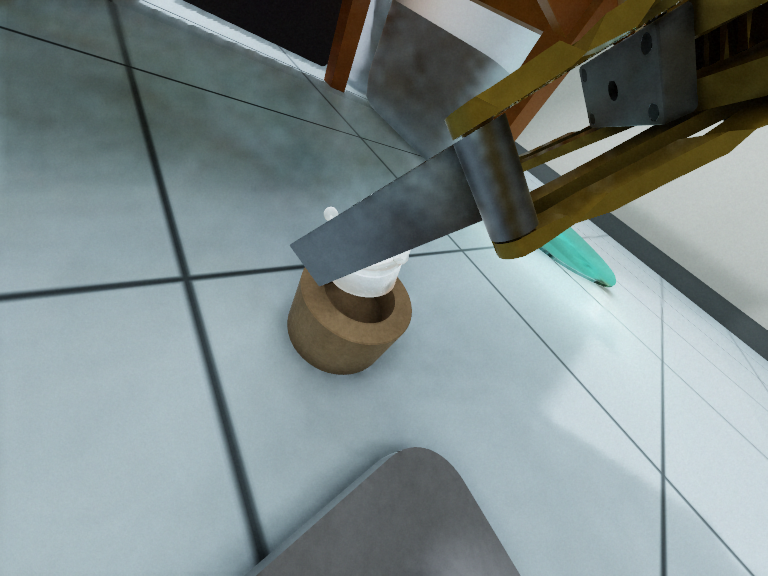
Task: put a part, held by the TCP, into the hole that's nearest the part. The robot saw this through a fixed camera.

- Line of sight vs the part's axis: 54 degrees
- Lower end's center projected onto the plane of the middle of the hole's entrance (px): (356, 285)
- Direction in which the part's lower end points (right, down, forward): [-0.23, 0.76, 0.61]
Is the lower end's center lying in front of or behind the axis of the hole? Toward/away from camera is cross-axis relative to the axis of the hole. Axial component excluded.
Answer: Behind
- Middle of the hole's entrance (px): (361, 290)
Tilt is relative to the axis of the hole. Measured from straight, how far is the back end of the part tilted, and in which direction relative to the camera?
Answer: 3°, away from the camera
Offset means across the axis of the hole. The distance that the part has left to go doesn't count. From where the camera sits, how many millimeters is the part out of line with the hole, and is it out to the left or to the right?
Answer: 4.2 mm, to the left
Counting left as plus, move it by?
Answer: -4.2 mm
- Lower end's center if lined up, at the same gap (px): (367, 280)
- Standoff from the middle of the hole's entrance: 9.5 mm
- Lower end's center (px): (362, 274)
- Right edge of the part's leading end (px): (394, 286)
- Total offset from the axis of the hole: 4.7 mm
